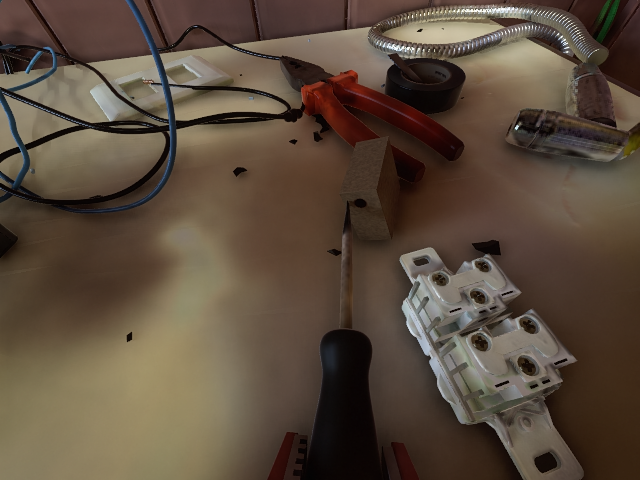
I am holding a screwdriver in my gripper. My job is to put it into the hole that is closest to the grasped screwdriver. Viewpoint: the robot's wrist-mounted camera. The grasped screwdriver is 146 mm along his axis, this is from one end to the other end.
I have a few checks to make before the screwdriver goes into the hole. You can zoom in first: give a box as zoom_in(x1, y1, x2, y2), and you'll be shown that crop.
zoom_in(290, 190, 390, 290)
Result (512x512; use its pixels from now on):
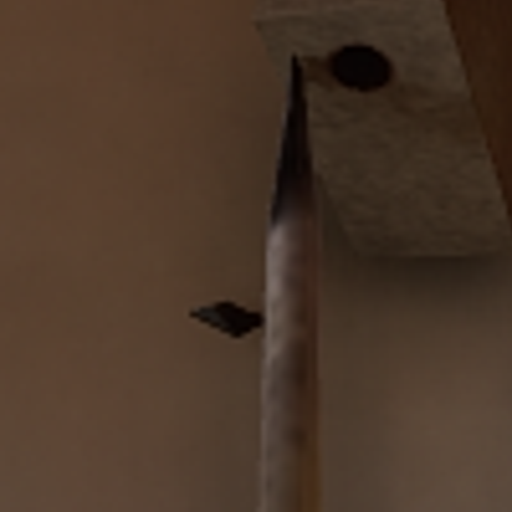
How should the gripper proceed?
Swing the screwdriver's rear end 12° left, pivoting on its leading end. Shift the screwdriver 5.8 mm right and 1.3 mm towards the camera. Then push it straight in.
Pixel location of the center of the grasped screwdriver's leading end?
(297, 67)
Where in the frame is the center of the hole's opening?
(361, 68)
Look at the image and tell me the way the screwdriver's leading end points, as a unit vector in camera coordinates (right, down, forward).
[0.07, -0.81, 0.58]
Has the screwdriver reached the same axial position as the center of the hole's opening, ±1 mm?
Yes
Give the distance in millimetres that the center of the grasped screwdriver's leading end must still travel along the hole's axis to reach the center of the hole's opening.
0.7 mm
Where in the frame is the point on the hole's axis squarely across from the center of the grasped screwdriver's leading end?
(359, 73)
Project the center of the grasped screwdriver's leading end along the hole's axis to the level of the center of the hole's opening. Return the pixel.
(299, 61)
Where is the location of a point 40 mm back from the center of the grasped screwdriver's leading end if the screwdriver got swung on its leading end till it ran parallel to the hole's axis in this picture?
(191, 421)
